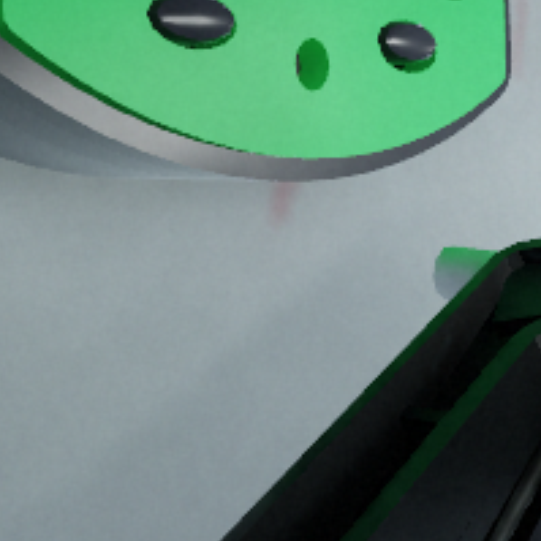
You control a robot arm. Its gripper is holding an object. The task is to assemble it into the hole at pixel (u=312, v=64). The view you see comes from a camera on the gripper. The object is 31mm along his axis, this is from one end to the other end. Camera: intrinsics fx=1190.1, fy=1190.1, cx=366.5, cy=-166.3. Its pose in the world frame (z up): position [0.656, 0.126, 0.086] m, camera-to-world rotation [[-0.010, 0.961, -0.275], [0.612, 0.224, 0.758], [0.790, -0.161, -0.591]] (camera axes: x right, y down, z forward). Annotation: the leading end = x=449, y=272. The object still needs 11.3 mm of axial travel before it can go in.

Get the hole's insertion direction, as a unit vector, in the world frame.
[0.00, 0.00, -1.00]
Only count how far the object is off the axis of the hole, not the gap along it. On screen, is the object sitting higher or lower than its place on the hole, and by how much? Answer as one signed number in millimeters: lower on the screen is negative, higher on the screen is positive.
-15.8 mm
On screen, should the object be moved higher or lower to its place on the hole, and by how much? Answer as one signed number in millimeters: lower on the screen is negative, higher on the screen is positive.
+15.8 mm
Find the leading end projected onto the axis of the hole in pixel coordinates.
x=424, y=57
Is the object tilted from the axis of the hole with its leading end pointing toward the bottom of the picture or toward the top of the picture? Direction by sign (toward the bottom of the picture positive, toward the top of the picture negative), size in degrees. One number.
-3
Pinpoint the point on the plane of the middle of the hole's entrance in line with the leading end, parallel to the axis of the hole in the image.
x=333, y=264
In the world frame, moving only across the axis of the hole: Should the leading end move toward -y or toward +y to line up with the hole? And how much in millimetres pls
-y, 3.2 mm
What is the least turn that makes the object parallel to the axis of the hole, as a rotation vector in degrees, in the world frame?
[-5, -3, 0]
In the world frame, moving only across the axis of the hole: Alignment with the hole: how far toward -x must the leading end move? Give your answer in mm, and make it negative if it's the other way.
+15.8
